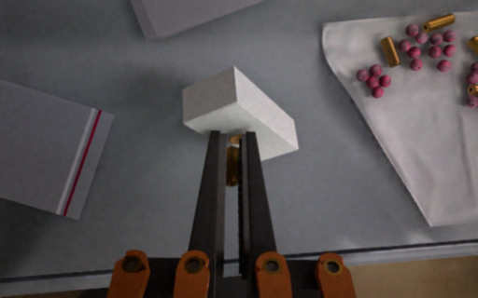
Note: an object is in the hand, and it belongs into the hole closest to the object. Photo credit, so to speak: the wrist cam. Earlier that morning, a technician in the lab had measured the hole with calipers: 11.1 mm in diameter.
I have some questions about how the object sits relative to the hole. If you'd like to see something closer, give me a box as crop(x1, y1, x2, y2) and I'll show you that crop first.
crop(180, 120, 280, 220)
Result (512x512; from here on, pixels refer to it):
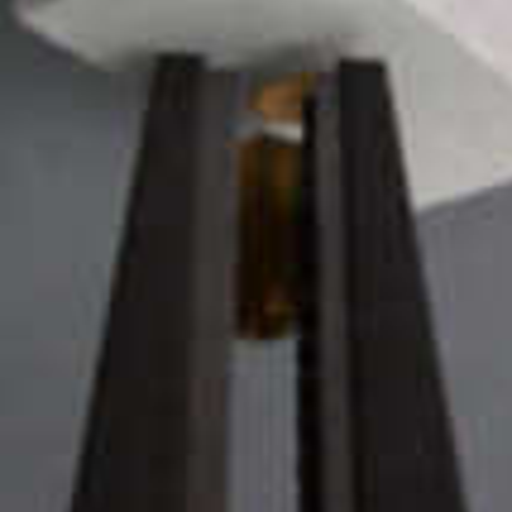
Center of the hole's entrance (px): (314, 98)
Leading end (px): (270, 147)
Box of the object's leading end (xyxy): [233, 130, 307, 163]
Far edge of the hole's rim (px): (315, 122)
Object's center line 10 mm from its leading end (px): (264, 240)
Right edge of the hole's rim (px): (371, 93)
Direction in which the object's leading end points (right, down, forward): [0.05, -0.89, 0.44]
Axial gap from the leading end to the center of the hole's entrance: 3.5 mm
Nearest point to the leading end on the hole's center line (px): (317, 131)
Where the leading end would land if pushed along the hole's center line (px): (267, 115)
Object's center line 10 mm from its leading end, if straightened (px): (278, 241)
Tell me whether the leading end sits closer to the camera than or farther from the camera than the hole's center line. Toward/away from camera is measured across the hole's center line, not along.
Farther
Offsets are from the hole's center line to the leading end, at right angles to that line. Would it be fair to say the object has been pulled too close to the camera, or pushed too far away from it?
pushed
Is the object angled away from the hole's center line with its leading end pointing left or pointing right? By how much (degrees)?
8° right
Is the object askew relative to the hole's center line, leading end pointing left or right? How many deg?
8° right
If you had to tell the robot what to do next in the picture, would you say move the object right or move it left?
I'd say move it right.
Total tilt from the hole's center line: 8°
